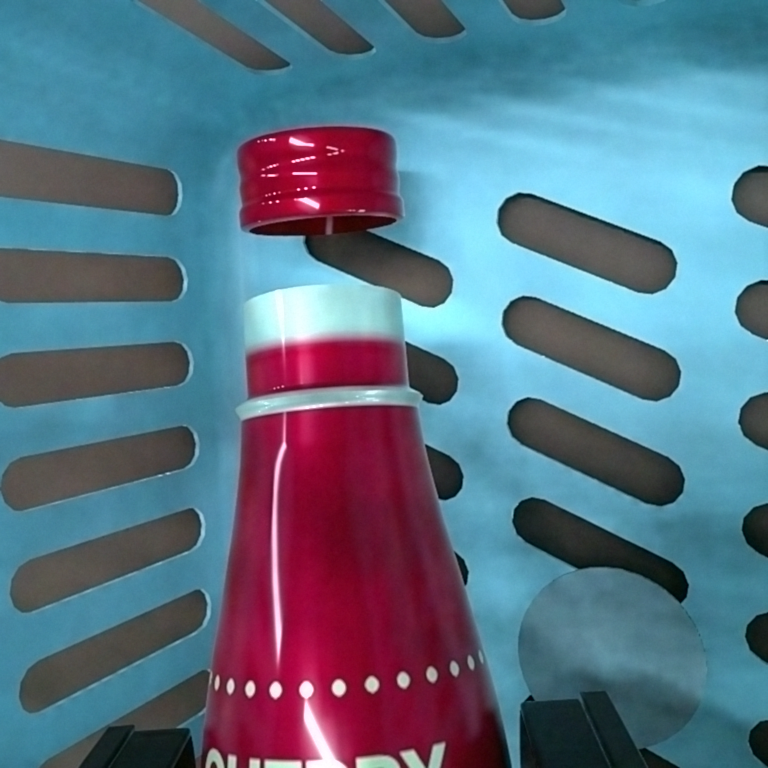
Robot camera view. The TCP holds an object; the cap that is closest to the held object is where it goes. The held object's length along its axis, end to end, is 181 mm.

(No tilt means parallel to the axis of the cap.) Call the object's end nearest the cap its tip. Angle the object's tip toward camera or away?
toward
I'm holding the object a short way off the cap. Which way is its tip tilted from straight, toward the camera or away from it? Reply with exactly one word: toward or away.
away
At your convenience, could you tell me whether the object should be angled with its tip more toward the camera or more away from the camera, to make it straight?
Toward
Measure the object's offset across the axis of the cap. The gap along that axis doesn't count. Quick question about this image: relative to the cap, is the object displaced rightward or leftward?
It's displaced leftward.
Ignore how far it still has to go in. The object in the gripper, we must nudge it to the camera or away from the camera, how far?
Away from the camera, 16.7 mm.
